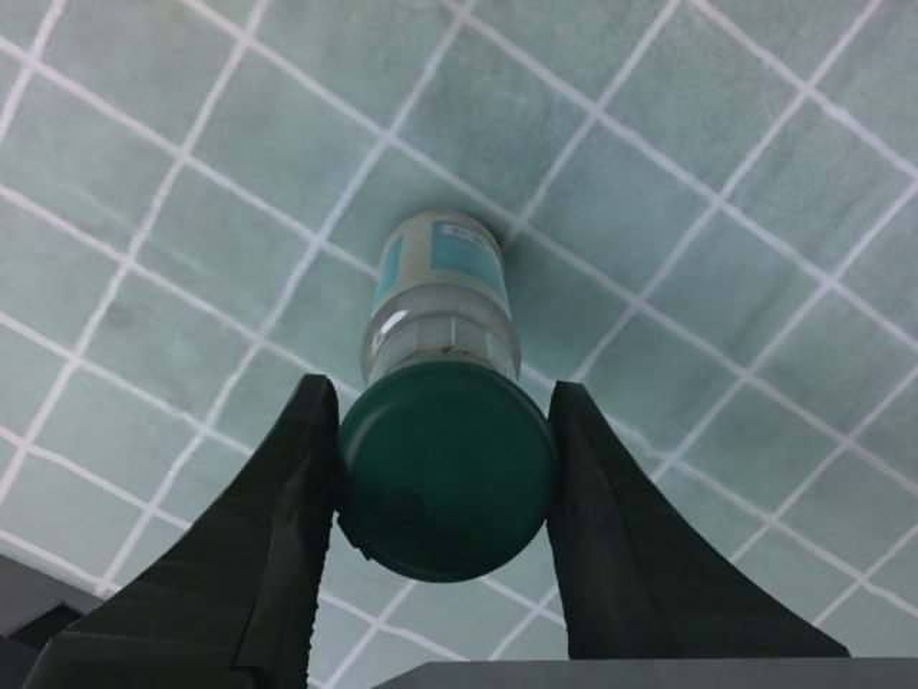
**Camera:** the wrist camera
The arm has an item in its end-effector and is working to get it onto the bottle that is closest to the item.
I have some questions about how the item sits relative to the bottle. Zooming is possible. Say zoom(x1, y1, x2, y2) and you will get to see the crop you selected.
zoom(290, 180, 660, 550)
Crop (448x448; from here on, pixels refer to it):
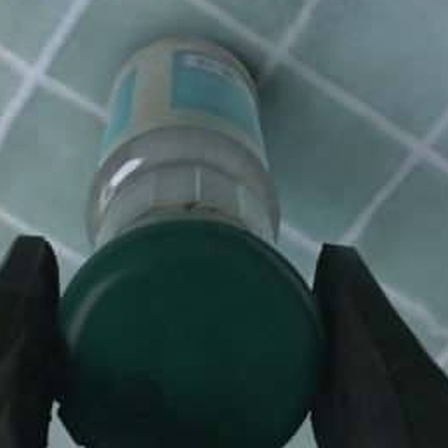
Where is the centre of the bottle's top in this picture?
(185, 281)
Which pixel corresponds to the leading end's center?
(183, 316)
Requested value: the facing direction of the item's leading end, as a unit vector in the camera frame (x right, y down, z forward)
[-0.02, -0.15, 0.99]
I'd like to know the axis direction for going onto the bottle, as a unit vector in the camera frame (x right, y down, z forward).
[-0.02, -0.39, 0.92]
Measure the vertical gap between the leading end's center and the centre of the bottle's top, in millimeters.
12 mm
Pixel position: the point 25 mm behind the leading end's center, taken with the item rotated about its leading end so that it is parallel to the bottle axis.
(183, 413)
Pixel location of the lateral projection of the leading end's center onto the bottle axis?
(185, 316)
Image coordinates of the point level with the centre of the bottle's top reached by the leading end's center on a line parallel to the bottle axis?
(183, 281)
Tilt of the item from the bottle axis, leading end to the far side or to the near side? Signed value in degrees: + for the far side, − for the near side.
14
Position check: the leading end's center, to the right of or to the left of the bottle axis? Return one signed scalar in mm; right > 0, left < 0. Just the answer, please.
0
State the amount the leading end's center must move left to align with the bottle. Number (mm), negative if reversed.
0
